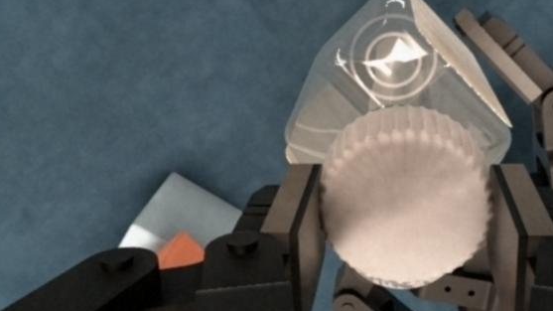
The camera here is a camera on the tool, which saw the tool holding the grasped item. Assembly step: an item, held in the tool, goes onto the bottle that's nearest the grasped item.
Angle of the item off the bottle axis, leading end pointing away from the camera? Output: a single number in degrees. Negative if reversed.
-6
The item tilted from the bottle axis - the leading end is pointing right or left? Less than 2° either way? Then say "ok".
ok
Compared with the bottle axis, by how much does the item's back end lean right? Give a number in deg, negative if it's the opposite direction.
-1
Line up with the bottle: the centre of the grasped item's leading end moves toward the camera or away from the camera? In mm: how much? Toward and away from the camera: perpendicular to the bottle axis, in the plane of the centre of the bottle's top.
Away, 17.5 mm
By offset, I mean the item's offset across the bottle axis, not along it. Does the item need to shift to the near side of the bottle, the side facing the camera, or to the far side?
far
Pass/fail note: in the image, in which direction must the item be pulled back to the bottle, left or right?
Left
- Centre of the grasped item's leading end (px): [404, 180]
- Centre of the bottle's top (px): [402, 233]
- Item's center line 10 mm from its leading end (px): [404, 203]
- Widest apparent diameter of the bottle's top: 126 px
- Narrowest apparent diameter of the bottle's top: 113 px
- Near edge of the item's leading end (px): [400, 103]
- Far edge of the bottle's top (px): [405, 289]
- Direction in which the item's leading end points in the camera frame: [0.05, -0.40, 0.92]
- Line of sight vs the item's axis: 28°
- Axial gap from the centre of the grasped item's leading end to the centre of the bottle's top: 9.5 mm
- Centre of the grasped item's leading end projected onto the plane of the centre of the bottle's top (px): [403, 165]
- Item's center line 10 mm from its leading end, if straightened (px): [405, 198]
